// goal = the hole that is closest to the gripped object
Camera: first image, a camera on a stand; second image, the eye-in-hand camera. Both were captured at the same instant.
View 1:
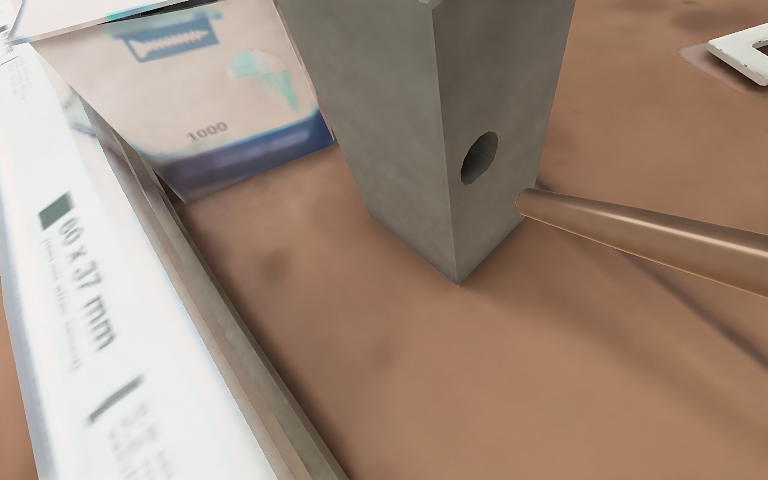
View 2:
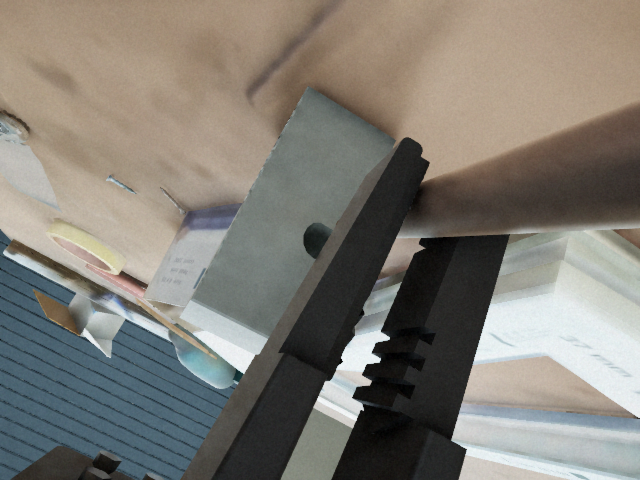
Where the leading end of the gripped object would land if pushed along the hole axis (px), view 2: (329, 237)
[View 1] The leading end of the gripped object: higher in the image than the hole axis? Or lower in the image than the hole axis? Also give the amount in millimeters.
Lower, 4 mm
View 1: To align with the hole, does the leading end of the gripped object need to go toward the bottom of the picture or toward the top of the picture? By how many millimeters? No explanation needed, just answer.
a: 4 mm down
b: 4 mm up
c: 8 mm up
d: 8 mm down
b
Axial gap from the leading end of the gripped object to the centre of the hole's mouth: 12 mm
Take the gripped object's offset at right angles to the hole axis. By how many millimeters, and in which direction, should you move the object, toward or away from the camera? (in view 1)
1 mm toward the camera
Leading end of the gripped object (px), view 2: (343, 227)
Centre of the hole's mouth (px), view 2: (320, 241)
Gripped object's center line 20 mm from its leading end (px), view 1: (623, 227)
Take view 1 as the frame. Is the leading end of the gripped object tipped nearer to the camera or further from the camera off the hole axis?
Further
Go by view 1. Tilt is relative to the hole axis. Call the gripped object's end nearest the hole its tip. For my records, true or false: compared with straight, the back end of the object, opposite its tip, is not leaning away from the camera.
True
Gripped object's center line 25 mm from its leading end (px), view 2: (361, 223)
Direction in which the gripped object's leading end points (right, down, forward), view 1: [-0.60, -0.32, 0.73]
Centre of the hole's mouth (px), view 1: (480, 158)
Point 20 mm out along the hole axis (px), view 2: (342, 224)
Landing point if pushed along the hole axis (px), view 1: (473, 173)
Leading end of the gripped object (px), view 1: (519, 199)
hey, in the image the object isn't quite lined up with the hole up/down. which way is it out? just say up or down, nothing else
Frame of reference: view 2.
up
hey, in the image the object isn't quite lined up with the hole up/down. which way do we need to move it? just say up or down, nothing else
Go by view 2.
down
